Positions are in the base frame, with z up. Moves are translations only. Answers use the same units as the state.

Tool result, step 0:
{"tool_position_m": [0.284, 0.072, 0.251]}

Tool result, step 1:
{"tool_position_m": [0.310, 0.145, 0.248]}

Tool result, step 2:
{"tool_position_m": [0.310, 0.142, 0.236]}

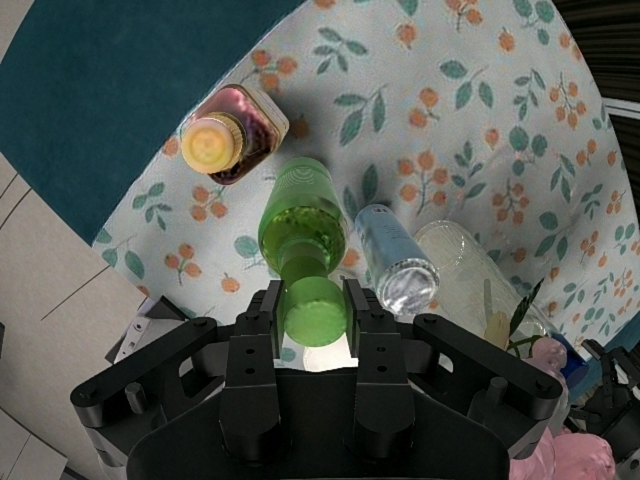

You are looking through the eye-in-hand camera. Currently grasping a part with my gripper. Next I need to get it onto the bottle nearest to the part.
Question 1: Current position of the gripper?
[0.310, 0.142, 0.236]
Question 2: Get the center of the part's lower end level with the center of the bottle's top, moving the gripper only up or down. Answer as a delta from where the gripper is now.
[0.000, 0.000, -0.024]
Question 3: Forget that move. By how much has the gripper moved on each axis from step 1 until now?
[0.000, -0.003, -0.012]
